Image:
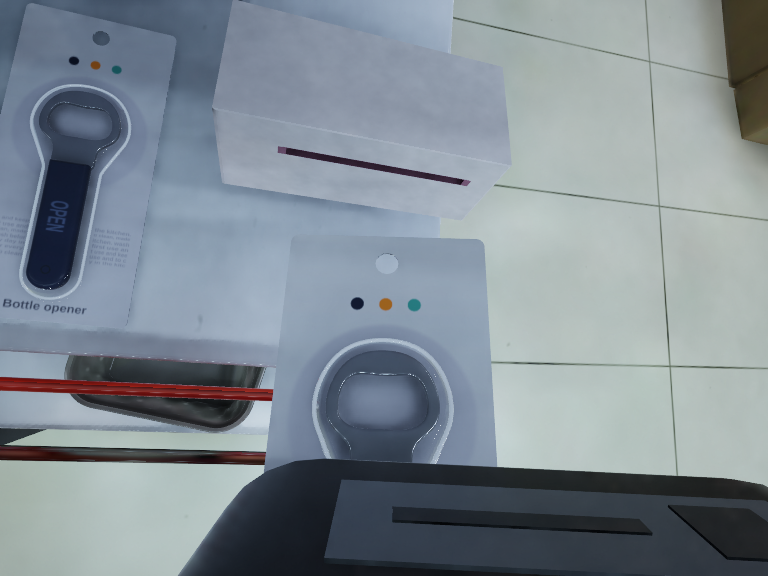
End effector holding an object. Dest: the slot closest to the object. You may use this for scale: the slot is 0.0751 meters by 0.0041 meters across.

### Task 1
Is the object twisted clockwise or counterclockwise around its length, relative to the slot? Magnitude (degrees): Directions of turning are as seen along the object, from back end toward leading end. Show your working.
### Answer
Across its leading end, its midline runs from (293, 234) to (482, 239)
Matched to the slot, that would run from (291, 222) to (474, 250)
So it's rolled about 15° counterclockwise
=> 15 degrees counterclockwise
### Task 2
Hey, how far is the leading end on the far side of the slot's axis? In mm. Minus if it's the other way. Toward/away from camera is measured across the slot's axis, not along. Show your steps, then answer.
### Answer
Leading end at (387, 237), slot at (378, 167)
Gap along the axis ≈ 34.7 mm
Pushed straight in, it lands at (389, 159)
Its miss has a component of 8.1 px closer to the camera
Scale that way ≈ 1.49 px/mm
Offset = 8.1 / 1.49 = 5.4 mm
=> -5.4
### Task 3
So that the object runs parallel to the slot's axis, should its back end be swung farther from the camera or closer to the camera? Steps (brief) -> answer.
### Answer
If it were straight, the object would be seen about 63° from end-on
It's seen about 62° from end-on
Its back end leans 63 - 62 = 1° closer to the camera, so its leading end points farther from the camera
=> Farther
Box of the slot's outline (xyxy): [285, 147, 464, 184]
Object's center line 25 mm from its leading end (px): (385, 299)
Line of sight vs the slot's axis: 55 degrees
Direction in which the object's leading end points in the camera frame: [0.03, -0.93, 0.37]
